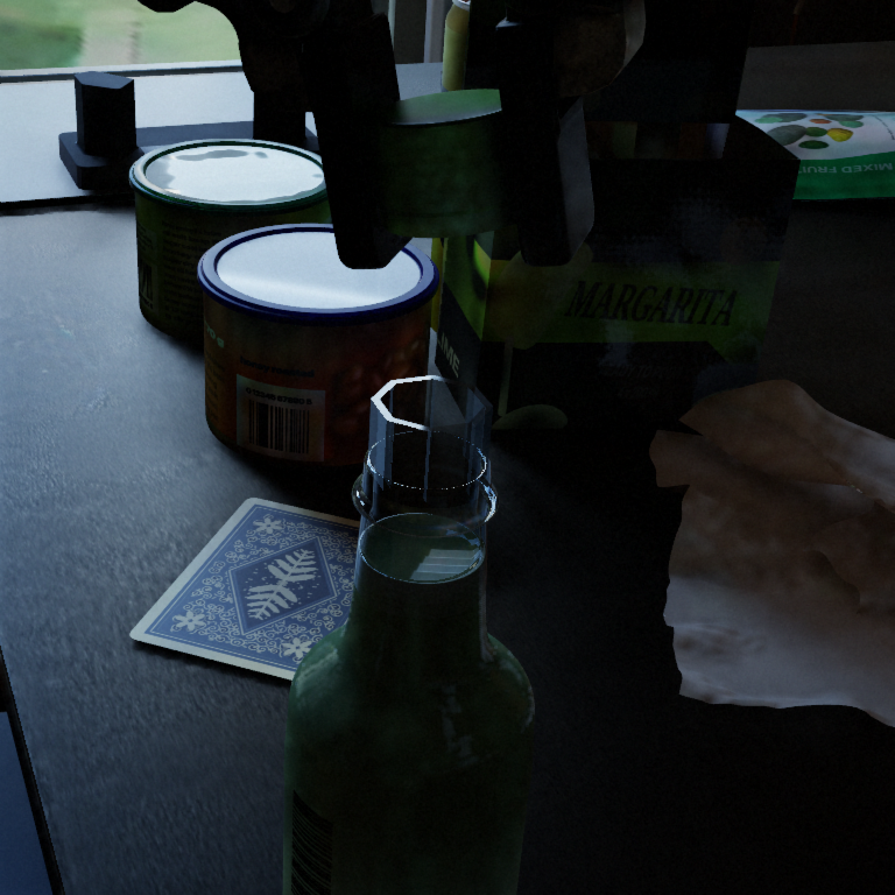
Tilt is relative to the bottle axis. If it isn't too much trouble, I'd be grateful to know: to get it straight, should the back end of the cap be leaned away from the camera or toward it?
Toward
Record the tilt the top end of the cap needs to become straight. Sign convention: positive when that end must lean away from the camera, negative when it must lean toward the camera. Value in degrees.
-5°
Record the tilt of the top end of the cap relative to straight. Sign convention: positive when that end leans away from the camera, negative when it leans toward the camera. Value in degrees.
5°
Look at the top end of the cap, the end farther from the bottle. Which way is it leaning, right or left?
Left
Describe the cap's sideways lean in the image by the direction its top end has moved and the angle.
Left, 11°
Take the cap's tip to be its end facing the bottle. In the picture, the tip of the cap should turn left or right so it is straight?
left
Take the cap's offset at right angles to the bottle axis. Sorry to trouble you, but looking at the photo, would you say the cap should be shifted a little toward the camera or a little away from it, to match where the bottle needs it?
toward
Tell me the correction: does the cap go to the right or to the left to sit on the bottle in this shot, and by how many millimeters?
To the left, 2.5 millimeters
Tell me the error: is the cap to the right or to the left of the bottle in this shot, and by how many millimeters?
To the right, 2.5 millimeters
